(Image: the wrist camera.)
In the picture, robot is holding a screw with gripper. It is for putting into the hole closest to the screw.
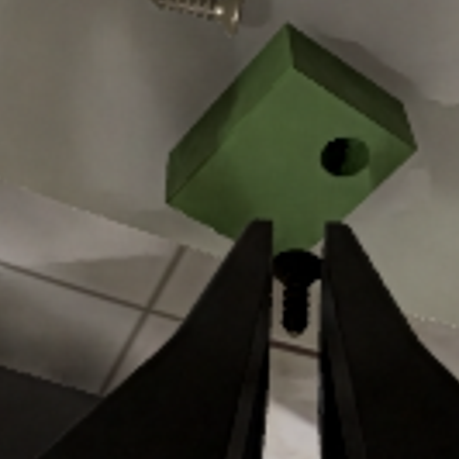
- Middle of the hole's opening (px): [345, 157]
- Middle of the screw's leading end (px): [297, 264]
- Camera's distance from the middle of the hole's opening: 13.6 cm
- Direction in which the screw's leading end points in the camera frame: [0.01, -0.60, 0.80]
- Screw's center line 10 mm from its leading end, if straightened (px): [303, 317]
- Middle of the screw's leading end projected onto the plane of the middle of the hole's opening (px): [285, 157]

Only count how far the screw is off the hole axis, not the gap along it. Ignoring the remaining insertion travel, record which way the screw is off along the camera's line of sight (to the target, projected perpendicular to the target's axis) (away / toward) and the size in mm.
Toward, 1.9 mm

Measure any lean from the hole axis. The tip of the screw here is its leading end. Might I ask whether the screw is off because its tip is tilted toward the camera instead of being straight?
Yes

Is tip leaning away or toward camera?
toward

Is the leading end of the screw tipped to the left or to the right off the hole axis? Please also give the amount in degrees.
7° right

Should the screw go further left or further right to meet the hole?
right

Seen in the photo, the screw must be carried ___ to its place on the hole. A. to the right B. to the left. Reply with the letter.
A
